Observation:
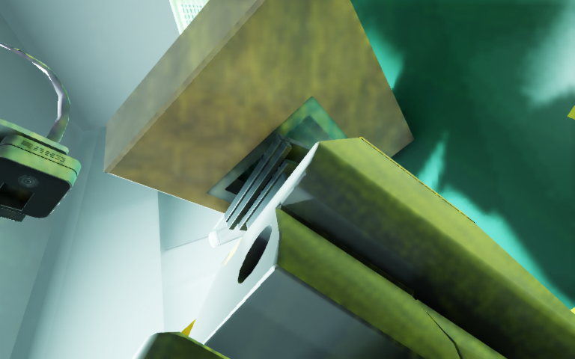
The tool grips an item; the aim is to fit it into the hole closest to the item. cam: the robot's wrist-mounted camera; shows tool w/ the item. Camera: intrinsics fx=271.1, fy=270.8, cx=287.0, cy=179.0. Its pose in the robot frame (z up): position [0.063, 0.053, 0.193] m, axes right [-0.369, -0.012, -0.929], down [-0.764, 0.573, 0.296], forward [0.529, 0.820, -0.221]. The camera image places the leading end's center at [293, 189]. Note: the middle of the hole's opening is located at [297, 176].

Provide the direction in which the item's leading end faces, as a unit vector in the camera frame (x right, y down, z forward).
[-0.33, -0.65, 0.68]
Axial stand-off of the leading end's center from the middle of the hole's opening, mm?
7.2 mm
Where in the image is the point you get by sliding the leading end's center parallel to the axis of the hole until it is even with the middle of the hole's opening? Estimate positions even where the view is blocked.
[287, 178]
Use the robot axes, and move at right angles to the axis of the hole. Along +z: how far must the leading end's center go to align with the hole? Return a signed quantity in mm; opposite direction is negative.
-4.8
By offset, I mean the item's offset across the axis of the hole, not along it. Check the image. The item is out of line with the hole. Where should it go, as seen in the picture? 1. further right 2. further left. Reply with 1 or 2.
1
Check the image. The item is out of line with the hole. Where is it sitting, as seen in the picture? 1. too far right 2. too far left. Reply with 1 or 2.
2
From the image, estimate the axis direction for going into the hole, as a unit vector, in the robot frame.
[0.99, 0.10, 0.00]
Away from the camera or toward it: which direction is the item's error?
Toward the camera.
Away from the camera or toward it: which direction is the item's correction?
Away from the camera.
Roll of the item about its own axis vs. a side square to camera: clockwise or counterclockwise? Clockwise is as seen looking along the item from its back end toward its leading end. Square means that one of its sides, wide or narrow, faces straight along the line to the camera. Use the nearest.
counterclockwise
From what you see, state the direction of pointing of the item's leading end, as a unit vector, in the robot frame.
[0.98, 0.19, -0.04]
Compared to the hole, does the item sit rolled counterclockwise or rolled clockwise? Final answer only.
counterclockwise
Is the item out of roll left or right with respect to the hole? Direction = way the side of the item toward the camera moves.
left
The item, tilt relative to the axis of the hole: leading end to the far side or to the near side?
far side
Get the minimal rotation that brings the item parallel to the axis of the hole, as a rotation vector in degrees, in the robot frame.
[0, -2, -5]
